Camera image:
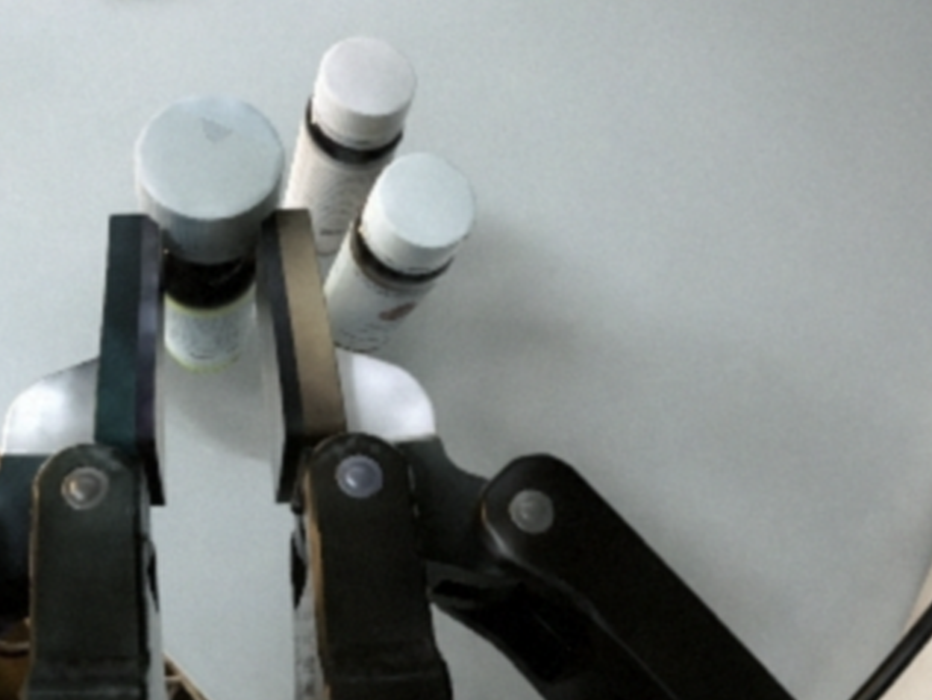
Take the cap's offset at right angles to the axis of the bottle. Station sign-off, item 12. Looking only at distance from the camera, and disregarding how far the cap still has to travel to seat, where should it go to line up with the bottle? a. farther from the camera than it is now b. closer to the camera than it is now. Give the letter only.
a
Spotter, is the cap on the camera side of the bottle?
Yes
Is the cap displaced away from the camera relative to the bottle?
No
